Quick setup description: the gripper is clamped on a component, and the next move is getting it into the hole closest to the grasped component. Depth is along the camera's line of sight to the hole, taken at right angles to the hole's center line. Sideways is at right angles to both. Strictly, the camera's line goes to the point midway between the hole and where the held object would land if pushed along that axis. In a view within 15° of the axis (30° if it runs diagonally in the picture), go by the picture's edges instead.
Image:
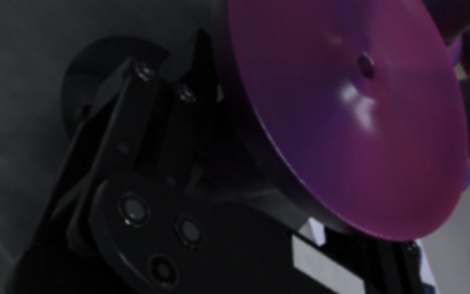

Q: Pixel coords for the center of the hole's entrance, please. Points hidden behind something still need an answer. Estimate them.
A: [144, 114]
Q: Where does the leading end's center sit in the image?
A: [238, 132]
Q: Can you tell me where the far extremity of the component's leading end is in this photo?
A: [275, 107]
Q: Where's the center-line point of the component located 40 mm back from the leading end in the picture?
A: [347, 76]
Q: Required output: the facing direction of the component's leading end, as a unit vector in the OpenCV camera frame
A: [-0.70, 0.33, 0.64]
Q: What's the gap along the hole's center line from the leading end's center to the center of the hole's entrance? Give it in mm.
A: 16.0 mm
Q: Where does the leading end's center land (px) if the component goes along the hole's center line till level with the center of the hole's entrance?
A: [203, 150]
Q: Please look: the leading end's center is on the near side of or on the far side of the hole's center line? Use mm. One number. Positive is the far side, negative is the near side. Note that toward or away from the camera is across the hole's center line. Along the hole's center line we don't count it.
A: +11.5
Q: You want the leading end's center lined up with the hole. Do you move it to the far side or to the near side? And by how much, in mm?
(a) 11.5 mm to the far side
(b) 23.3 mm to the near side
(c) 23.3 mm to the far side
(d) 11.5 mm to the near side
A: d
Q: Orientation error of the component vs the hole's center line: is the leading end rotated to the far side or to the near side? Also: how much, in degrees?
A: Near side, 1°
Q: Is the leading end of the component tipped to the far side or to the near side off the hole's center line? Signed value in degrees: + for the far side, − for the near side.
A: -1
